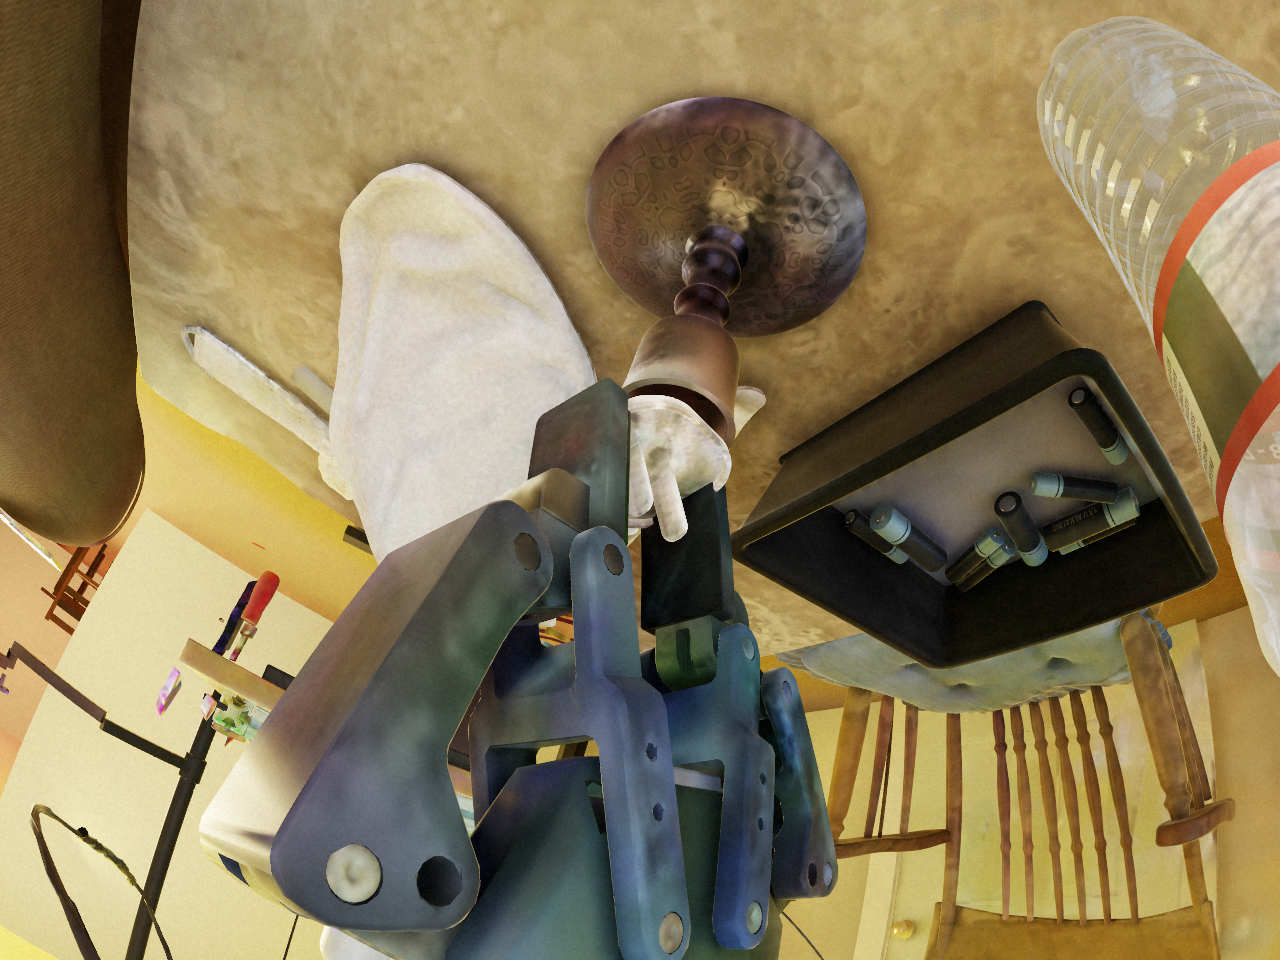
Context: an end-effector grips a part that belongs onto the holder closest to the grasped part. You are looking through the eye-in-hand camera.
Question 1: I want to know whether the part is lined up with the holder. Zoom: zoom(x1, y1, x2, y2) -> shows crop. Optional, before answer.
zoom(440, 280, 740, 580)
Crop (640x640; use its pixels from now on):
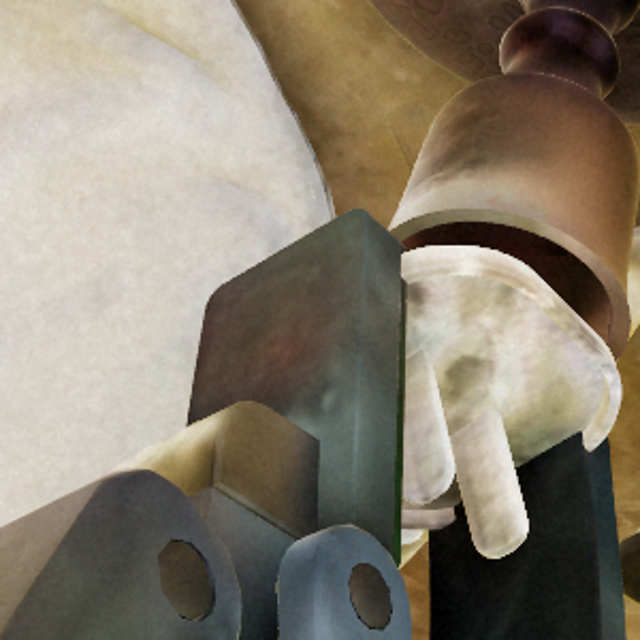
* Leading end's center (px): (436, 388)
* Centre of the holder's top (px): (494, 308)
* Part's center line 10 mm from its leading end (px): (452, 457)
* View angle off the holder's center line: 49°
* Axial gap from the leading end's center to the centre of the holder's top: 8.7 mm
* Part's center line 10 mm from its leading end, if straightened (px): (414, 463)
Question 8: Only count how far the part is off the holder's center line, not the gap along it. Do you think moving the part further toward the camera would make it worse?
No
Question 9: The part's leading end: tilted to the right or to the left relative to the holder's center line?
Left
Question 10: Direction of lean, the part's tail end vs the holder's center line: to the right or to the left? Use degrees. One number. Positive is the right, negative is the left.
21
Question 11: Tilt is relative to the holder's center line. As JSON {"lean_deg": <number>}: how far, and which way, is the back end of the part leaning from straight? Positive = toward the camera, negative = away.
{"lean_deg": 11}
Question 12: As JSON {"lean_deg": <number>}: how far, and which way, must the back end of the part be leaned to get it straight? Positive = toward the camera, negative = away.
{"lean_deg": -11}
